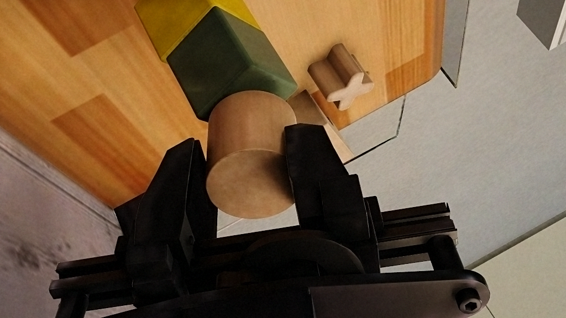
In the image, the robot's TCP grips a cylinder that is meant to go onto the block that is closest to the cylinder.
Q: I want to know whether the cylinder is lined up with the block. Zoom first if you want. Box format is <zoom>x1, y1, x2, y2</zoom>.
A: <zoom>130, 20, 360, 250</zoom>
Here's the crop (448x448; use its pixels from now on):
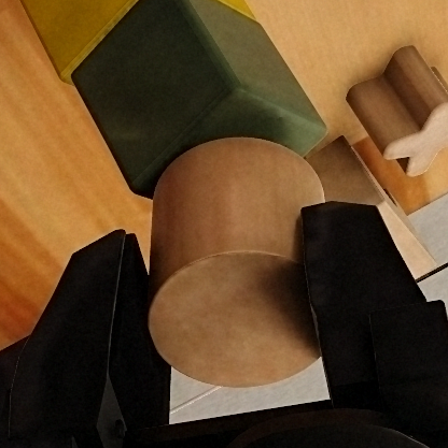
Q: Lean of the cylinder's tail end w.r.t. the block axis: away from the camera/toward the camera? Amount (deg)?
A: toward, 24°
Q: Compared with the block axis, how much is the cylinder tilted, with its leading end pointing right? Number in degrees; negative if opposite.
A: 17
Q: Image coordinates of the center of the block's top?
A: [234, 163]
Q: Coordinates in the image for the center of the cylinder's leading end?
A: [238, 205]
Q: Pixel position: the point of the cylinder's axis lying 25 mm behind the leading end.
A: [242, 309]
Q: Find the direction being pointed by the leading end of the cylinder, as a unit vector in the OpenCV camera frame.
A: [-0.06, -0.66, 0.75]
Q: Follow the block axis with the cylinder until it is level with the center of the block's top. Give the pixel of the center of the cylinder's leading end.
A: [218, 170]
